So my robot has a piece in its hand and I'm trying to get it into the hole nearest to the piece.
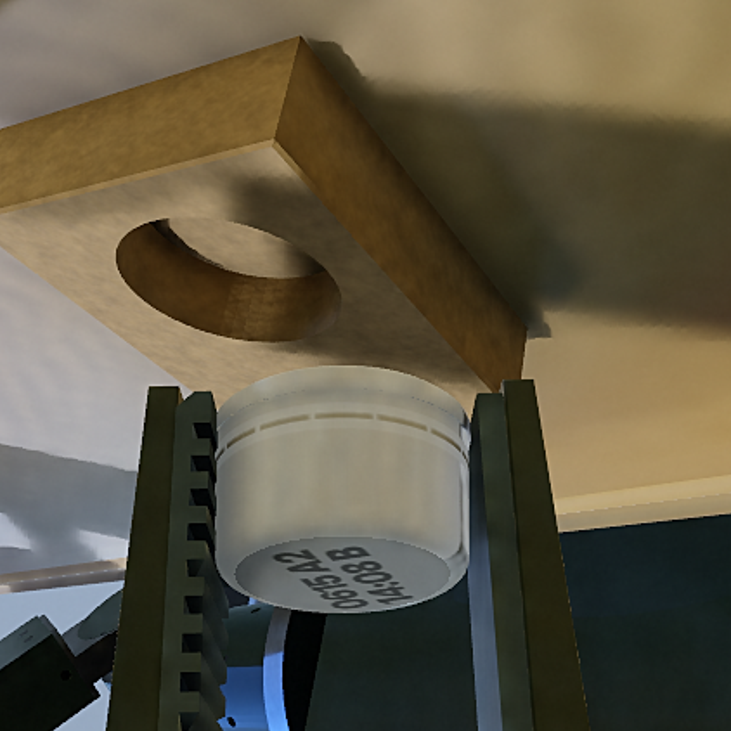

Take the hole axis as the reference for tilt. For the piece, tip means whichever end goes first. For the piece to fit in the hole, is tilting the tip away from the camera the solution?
No

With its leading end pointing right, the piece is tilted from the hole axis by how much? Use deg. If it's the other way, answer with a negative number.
-10

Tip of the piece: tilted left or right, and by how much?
Left by 10°

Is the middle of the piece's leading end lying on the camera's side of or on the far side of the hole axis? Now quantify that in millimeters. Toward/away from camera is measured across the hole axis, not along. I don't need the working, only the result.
Camera's side, 12.5 mm

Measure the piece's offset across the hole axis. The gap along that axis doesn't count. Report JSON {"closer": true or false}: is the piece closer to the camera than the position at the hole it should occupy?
{"closer": true}

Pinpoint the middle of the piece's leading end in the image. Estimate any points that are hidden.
(340, 426)

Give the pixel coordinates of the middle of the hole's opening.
(228, 285)

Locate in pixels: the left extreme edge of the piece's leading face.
(211, 417)

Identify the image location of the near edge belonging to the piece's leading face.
(362, 360)

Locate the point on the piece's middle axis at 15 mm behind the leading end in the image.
(341, 539)

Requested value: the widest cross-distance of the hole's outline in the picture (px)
232 px

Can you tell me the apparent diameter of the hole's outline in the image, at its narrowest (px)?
113 px

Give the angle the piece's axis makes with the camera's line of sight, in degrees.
62°

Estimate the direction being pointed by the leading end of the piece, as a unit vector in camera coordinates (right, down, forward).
[0.01, -0.87, 0.49]

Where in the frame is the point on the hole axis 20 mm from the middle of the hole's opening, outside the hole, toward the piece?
(195, 411)

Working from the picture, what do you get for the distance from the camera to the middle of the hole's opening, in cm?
16.0 cm

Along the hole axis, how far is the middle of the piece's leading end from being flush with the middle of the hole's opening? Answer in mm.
22.9 mm

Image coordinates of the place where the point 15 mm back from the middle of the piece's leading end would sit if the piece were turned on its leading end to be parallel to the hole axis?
(317, 540)

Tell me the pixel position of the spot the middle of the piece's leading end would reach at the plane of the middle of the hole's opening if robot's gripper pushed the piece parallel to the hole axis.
(371, 271)
